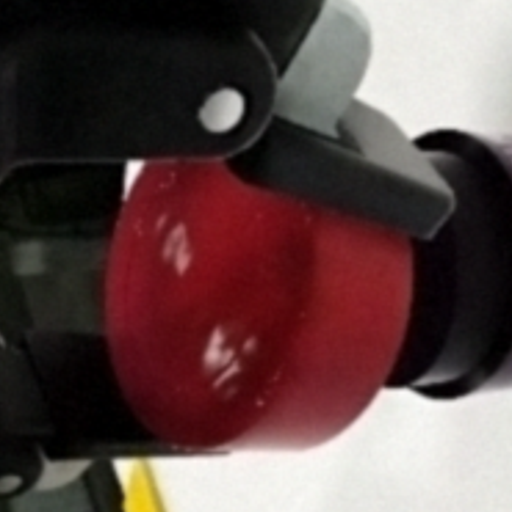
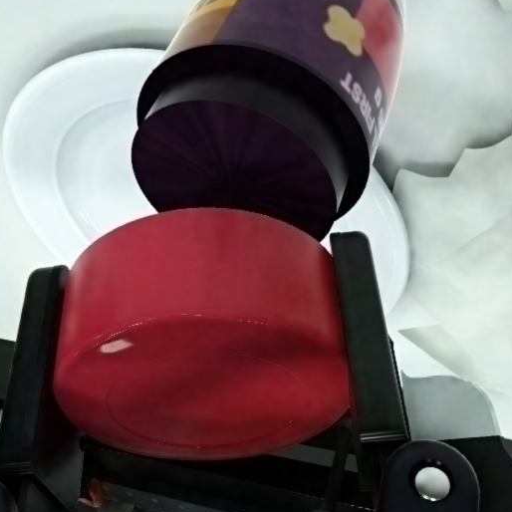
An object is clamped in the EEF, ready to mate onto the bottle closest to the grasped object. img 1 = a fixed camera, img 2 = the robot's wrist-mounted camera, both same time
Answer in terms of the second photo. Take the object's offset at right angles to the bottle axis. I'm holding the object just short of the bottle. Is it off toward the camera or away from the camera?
It's off away from the camera.
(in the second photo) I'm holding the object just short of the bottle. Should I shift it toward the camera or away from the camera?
I should shift it toward the camera.
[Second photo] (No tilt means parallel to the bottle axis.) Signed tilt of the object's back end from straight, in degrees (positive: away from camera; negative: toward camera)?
-7°
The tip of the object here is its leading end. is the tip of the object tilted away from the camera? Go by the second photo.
yes
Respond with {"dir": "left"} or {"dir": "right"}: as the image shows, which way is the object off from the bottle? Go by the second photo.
{"dir": "right"}
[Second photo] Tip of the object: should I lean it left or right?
Right.
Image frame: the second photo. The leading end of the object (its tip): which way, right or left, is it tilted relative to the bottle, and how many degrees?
Left, 20°
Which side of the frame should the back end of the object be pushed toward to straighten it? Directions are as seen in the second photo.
Left
